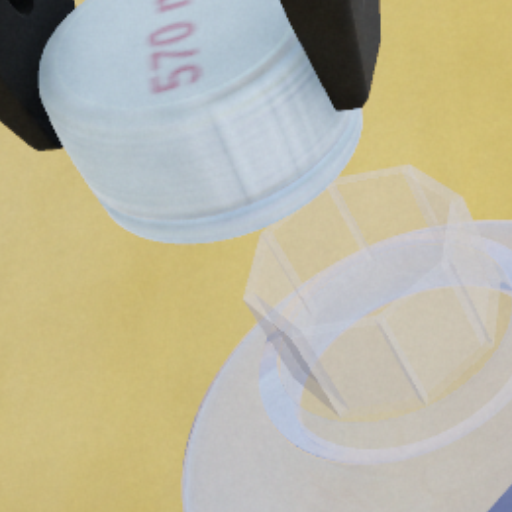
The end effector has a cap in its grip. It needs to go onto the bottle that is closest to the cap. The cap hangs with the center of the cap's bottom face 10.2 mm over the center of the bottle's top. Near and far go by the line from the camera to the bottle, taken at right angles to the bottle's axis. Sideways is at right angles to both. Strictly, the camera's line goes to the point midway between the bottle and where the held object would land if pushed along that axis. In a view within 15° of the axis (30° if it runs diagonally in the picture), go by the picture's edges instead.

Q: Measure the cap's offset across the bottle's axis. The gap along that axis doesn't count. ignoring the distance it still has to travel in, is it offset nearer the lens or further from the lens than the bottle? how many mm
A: further from the lens, 14.3 mm

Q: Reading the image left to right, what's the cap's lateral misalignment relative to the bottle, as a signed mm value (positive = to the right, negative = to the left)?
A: -6.5 mm

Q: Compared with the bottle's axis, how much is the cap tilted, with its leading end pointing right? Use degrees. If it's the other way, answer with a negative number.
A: -5

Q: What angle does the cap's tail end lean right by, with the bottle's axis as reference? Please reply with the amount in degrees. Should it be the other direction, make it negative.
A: 5

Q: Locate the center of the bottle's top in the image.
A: x=352, y=246

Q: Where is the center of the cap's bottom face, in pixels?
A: x=232, y=149

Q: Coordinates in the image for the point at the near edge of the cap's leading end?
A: x=273, y=227

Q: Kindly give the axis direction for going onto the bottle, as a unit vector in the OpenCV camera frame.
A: [0.27, 0.70, 0.66]

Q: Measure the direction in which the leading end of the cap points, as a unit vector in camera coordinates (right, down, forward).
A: [0.17, 0.72, 0.67]

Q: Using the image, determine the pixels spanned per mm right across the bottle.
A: 8.7

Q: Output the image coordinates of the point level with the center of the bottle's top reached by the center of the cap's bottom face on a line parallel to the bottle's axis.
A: x=267, y=208
